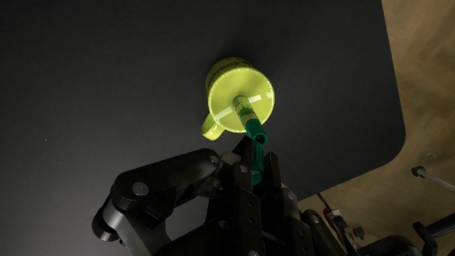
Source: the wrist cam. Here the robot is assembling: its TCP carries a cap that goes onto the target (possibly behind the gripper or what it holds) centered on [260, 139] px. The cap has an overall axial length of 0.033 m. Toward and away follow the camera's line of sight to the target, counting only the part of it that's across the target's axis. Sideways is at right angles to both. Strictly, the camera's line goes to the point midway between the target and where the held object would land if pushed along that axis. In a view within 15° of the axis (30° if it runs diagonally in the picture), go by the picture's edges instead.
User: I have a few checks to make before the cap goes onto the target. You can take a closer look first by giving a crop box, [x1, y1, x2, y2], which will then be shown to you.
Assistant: [200, 110, 300, 210]
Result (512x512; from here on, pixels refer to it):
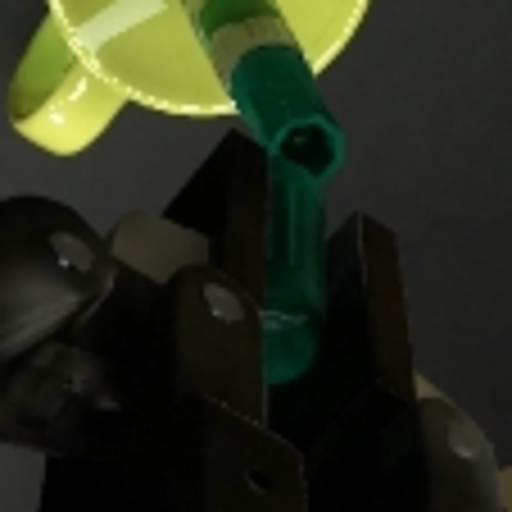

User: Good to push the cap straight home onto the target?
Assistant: Not yet. Swing the cap's rear end 12 degrees to the right, pivoting on its leading end. Move the cap 9.3 mm to the right and 8.1 mm away from the viewer. Then slide it straight on.

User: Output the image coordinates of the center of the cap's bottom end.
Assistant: (265, 205)

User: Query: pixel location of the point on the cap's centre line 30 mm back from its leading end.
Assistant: (266, 332)

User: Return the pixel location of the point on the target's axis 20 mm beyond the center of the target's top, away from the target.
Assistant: (335, 204)

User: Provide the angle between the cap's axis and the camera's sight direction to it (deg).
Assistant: 32 degrees

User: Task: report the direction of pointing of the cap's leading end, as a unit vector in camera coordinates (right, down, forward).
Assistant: [0.08, -0.46, 0.89]

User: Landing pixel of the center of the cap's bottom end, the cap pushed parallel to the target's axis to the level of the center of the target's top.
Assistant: (236, 135)

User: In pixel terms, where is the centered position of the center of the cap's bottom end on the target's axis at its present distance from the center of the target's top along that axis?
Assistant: (344, 222)

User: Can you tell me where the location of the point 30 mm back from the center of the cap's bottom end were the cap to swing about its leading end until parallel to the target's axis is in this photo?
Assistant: (310, 310)

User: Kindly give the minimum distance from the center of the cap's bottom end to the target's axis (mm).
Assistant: 12.3 mm
